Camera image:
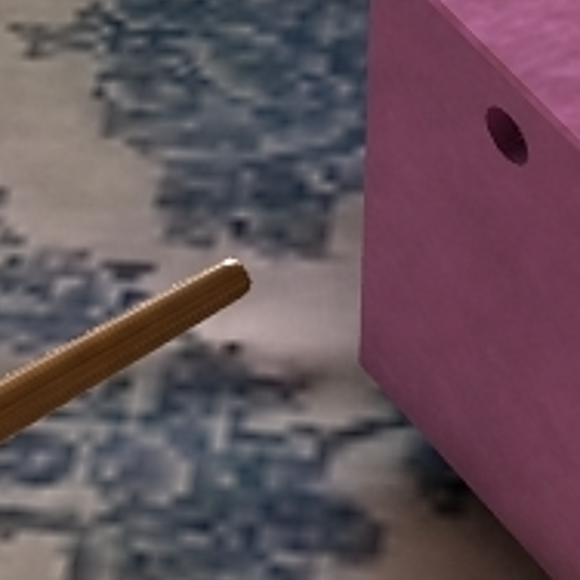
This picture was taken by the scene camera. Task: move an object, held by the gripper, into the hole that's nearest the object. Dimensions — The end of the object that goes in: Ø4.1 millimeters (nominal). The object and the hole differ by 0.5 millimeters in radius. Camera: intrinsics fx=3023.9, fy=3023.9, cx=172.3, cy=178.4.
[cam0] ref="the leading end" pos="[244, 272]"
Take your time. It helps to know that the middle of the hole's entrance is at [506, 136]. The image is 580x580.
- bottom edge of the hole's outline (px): [524, 165]
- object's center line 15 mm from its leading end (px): [65, 374]
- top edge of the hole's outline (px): [489, 107]
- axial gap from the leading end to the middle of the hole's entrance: 25 mm
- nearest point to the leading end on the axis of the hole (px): [242, 293]
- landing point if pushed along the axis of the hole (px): [511, 113]
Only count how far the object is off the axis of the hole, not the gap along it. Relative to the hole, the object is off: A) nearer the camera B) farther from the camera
A
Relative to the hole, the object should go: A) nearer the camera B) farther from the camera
B
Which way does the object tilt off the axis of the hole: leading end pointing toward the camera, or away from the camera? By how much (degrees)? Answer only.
toward, 8 degrees
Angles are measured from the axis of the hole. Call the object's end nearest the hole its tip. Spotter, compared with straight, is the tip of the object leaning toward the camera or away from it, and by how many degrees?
Toward the camera, 8°
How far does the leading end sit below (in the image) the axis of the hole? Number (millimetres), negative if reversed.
-1
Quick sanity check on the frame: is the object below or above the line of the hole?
Above
